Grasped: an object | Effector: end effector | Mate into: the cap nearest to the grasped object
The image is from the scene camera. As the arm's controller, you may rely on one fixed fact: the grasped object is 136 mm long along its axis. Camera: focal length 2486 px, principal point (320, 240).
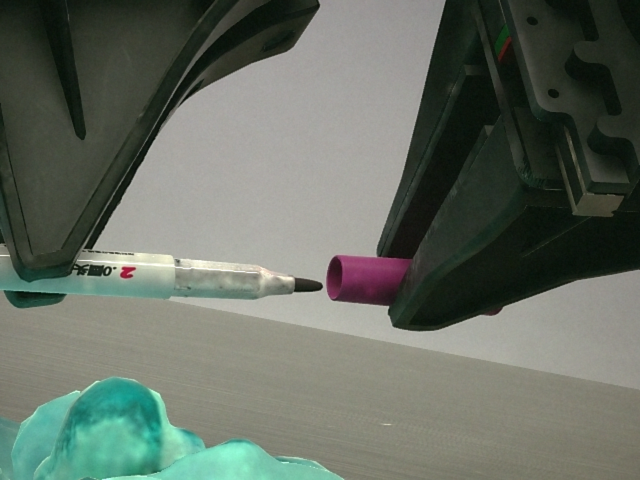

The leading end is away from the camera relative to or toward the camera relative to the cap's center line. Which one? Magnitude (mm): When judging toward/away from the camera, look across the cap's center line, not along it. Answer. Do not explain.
1.9 mm toward
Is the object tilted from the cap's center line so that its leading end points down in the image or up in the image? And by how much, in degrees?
1° up
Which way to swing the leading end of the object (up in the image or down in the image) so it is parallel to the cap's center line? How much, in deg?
1° down
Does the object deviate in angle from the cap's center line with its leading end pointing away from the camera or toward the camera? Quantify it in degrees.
3° toward
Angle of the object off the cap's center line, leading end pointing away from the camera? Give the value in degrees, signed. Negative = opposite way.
-3
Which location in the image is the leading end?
(322, 286)
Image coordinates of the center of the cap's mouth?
(334, 277)
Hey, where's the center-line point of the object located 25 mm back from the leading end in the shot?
(218, 280)
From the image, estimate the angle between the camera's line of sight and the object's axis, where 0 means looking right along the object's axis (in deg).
72
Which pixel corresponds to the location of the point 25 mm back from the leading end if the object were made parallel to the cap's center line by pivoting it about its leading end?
(220, 278)
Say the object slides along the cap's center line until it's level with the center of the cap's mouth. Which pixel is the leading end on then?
(336, 287)
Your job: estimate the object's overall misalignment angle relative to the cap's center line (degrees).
3
